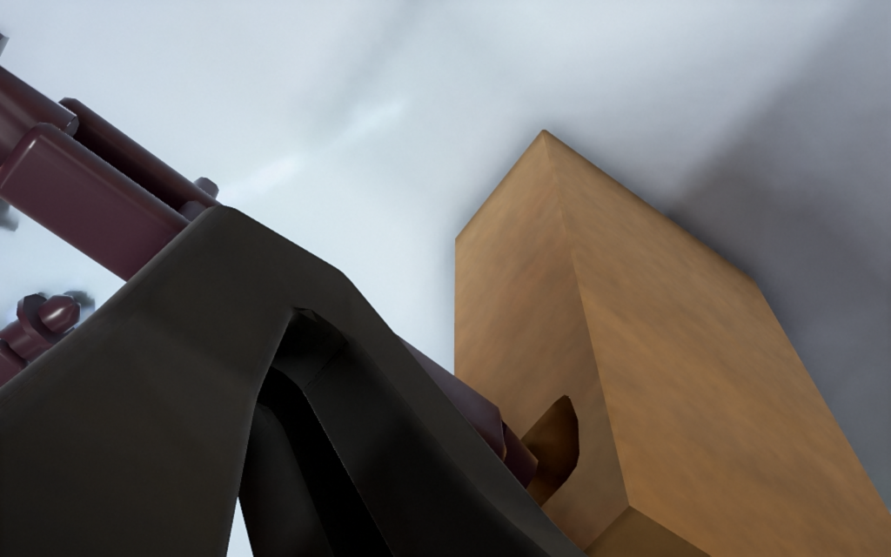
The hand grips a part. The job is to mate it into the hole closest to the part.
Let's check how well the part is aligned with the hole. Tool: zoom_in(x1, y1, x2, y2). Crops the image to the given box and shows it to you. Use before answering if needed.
zoom_in(380, 297, 640, 557)
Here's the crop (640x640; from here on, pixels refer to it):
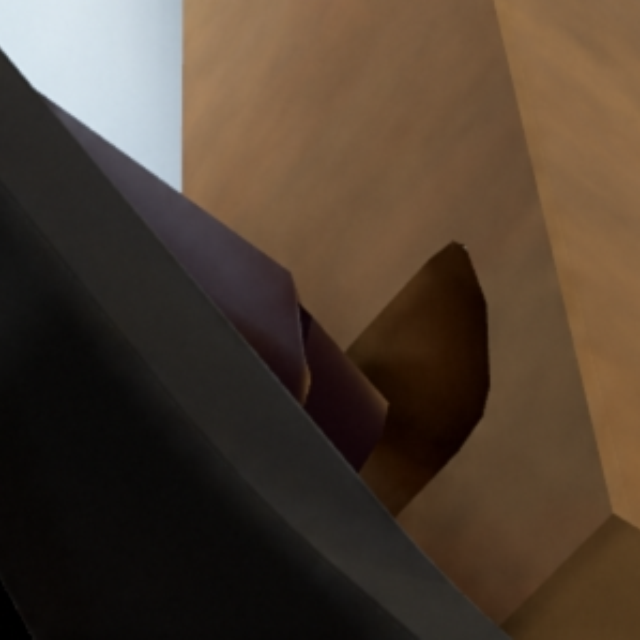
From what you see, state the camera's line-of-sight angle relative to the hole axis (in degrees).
66
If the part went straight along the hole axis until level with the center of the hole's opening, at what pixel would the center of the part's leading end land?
[345, 453]
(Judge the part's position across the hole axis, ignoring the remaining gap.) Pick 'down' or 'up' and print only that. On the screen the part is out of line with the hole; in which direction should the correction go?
up
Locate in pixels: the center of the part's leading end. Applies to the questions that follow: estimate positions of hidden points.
[338, 448]
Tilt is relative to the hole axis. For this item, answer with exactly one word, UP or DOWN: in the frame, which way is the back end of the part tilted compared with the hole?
UP
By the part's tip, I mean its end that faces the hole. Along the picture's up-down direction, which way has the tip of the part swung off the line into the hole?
Downward
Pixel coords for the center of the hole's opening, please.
[400, 395]
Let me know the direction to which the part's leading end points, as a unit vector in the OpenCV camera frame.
[0.76, 0.57, 0.32]
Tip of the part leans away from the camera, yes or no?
Yes
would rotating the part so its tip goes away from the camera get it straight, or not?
no
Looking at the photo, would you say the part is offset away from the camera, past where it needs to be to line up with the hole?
Yes
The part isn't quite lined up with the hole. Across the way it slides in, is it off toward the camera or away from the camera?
away
